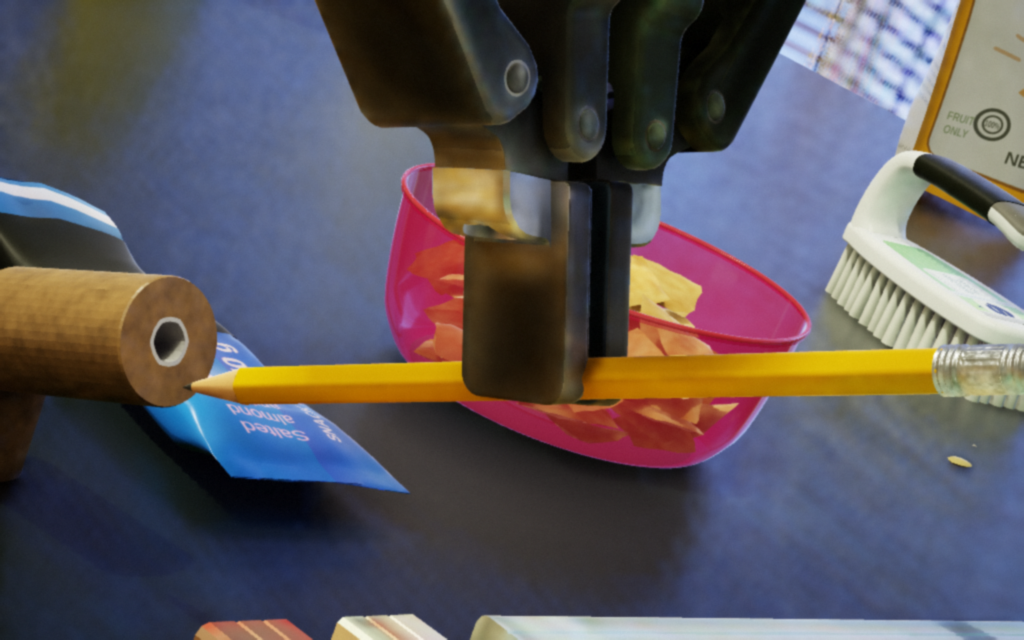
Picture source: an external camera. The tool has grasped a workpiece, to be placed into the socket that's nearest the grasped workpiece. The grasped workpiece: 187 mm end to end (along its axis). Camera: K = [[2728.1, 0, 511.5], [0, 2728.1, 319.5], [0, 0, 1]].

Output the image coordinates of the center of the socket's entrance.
(169, 341)
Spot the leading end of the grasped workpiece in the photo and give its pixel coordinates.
(183, 387)
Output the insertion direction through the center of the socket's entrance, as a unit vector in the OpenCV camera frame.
[-0.76, -0.05, 0.65]
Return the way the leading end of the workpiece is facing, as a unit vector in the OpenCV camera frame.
[-0.76, 0.03, 0.64]
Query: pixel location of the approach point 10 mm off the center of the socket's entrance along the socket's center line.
(205, 344)
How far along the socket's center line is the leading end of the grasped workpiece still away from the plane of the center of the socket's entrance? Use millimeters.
8.9 mm
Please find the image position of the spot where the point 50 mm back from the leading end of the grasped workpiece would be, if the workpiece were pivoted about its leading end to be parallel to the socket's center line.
(377, 406)
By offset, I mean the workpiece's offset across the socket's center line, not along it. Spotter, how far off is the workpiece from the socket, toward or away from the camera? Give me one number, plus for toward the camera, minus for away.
+3.5 mm
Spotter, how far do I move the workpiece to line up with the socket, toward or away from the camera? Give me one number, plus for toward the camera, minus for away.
-3.5 mm
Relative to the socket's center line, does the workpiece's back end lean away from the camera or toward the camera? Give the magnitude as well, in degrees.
0°
